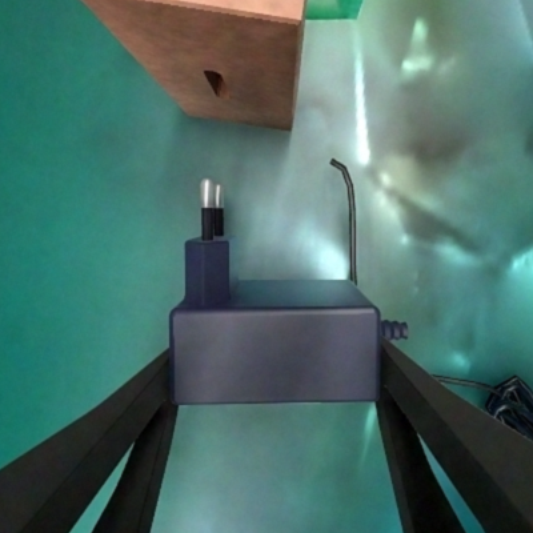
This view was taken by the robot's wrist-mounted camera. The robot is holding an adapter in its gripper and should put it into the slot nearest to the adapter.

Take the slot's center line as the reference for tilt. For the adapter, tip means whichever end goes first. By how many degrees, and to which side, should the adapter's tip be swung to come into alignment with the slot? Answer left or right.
9 degrees, right

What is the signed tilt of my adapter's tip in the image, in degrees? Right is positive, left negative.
-9°

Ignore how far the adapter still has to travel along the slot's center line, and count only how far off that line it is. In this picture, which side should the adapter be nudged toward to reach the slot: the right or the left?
It should be nudged toward the left.

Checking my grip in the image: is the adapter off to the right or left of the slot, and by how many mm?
Right, 2.5 mm

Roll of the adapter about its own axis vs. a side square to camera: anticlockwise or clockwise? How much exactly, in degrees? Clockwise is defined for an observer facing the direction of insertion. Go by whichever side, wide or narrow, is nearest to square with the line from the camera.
11 degrees anticlockwise
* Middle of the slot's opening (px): [218, 86]
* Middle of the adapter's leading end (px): [213, 180]
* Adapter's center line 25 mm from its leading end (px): [213, 255]
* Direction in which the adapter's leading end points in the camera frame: [0.00, -1.00, -0.04]
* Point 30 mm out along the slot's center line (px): [205, 178]
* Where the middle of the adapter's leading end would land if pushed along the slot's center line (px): [226, 90]
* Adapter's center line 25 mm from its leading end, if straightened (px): [202, 255]
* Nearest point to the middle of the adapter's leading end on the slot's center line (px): [205, 179]
